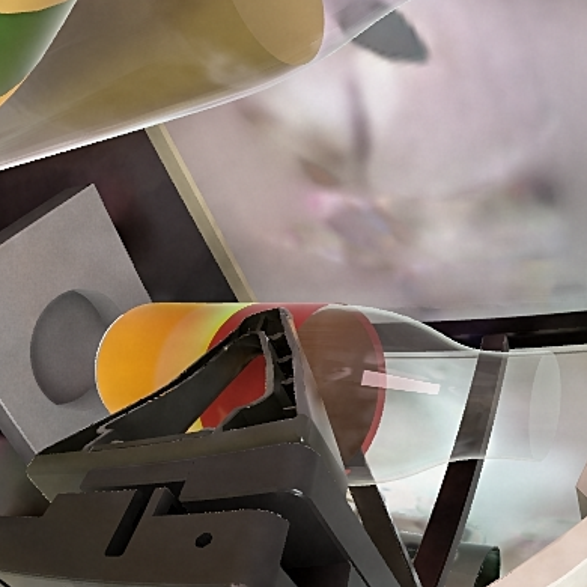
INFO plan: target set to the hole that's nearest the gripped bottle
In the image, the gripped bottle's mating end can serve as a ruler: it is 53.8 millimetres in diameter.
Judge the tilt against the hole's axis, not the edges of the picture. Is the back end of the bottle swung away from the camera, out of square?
No
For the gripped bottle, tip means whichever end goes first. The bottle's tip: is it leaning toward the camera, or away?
away
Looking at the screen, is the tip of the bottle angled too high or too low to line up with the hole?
Too high
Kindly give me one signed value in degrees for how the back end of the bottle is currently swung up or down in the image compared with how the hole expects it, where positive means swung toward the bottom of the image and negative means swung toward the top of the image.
+2°
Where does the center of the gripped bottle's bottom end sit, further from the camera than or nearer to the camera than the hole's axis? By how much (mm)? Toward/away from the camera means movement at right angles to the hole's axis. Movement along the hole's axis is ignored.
Further, 9 mm
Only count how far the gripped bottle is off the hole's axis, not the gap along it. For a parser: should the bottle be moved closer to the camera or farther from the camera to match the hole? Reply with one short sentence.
It should be moved closer to the camera.
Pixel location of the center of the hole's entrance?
(83, 350)
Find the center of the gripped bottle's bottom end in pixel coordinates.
(146, 366)
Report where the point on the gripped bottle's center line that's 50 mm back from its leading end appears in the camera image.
(230, 380)
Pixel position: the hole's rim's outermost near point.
(30, 341)
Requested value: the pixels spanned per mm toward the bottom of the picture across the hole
2.2
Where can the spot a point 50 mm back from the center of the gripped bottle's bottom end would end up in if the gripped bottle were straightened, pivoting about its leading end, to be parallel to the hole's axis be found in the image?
(244, 377)
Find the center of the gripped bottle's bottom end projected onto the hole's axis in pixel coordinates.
(131, 356)
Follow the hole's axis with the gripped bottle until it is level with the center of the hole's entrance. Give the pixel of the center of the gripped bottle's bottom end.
(98, 359)
